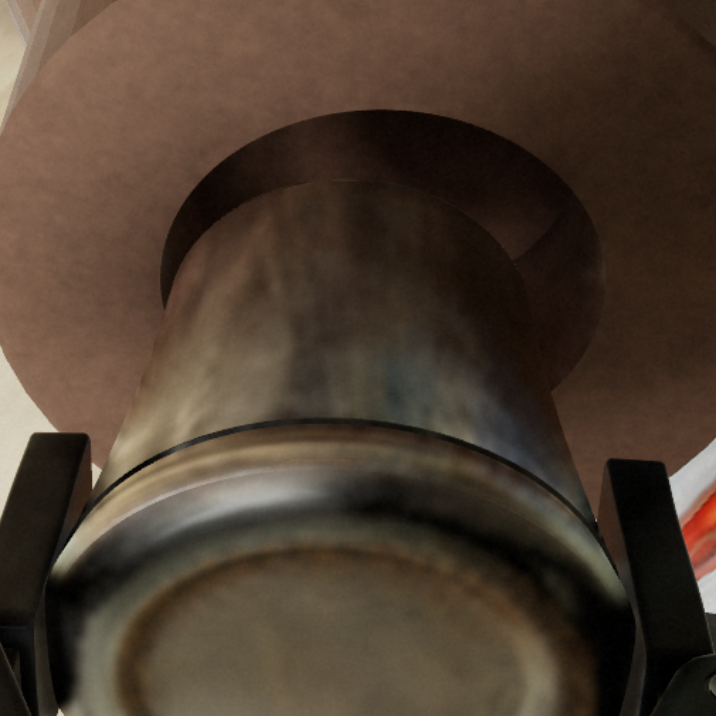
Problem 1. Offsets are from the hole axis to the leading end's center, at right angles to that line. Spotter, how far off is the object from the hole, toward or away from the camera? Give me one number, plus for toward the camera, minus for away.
+3.6 mm
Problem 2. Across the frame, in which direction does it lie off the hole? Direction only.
left
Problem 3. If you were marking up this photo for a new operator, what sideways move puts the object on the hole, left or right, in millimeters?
Right, 4.4 mm
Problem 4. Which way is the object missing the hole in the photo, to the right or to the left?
It's missing it to the left.
